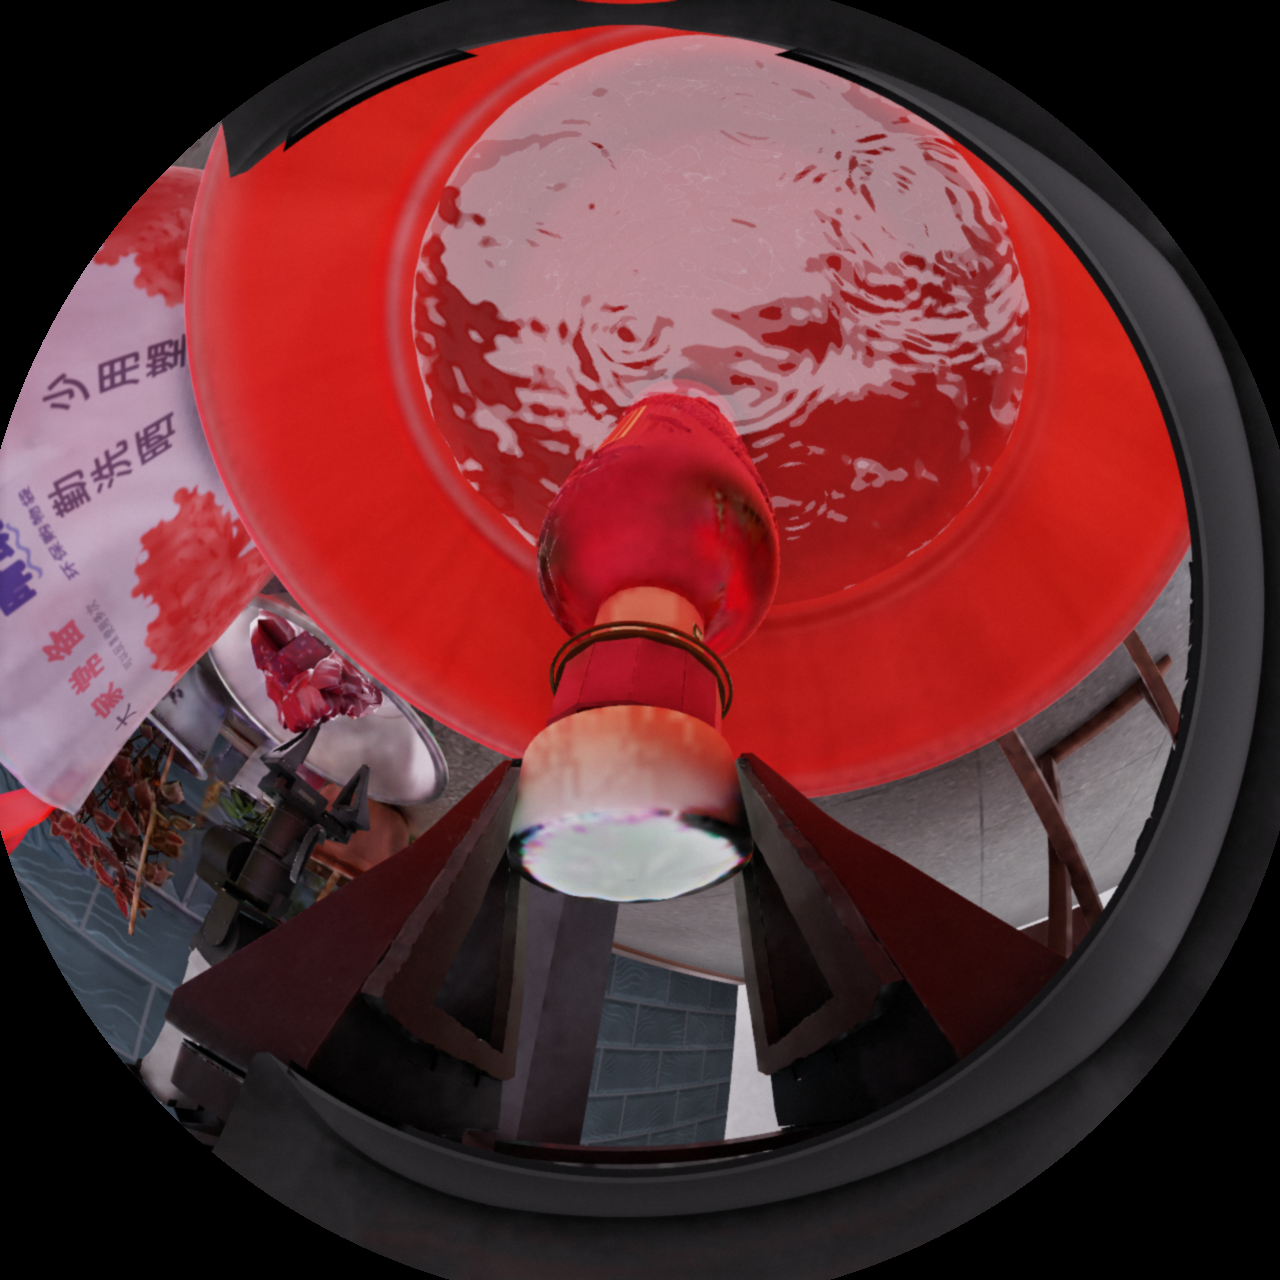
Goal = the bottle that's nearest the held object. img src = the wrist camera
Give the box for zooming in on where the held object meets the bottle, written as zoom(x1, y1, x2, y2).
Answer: zoom(400, 580, 760, 940)
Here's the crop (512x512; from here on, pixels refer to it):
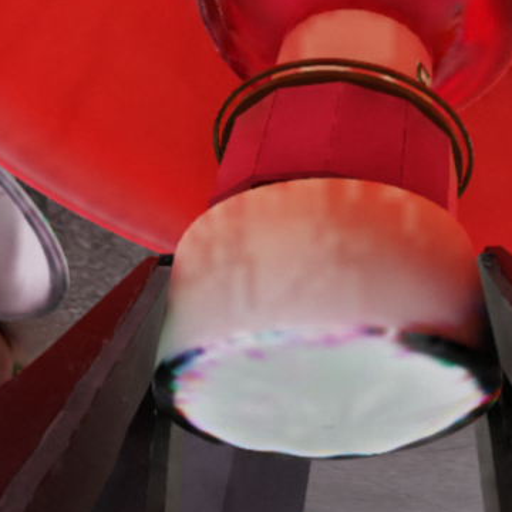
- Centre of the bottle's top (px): (327, 254)
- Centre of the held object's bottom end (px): (324, 275)
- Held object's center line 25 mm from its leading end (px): (327, 429)
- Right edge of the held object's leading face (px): (469, 278)
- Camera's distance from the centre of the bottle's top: 10.3 cm
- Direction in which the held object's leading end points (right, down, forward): [-0.03, -0.64, 0.77]
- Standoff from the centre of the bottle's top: 4.1 mm
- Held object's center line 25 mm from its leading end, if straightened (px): (299, 430)
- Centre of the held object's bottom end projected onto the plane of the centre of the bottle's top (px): (328, 253)
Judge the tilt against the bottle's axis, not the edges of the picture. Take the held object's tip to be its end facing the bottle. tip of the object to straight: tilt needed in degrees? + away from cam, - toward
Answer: -4°
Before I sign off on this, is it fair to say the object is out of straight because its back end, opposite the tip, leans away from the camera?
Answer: No
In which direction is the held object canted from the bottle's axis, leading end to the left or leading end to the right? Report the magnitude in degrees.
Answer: Left, 8°
